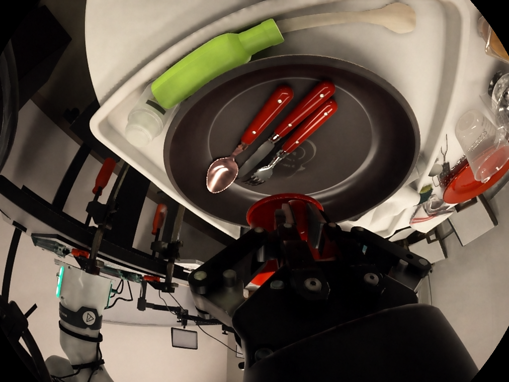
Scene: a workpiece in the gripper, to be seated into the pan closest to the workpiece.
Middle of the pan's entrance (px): [295, 186]
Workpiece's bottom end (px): [285, 215]
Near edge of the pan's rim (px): [286, 63]
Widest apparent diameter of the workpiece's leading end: 76 px
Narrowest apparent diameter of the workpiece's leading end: 39 px
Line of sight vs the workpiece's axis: 59°
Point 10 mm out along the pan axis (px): [296, 193]
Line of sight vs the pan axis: 57°
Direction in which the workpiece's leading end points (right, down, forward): [0.03, -0.78, 0.62]
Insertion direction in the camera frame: [0.03, -0.85, 0.52]
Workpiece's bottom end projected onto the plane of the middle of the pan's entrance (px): [284, 192]
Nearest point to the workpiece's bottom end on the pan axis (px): [297, 209]

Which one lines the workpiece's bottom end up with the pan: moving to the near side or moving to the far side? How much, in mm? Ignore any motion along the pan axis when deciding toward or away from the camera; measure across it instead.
Can't tell exactly from this view: probably between 22.0 mm to the near side and 12.0 mm to the near side. I'd look again from closer, or from another side.

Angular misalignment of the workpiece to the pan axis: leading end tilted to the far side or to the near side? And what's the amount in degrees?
Far side, 6°

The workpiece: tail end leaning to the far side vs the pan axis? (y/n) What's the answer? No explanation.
No

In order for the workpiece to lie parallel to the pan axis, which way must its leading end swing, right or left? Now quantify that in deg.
Right, 1°

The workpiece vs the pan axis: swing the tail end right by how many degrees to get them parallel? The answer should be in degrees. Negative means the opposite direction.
-1
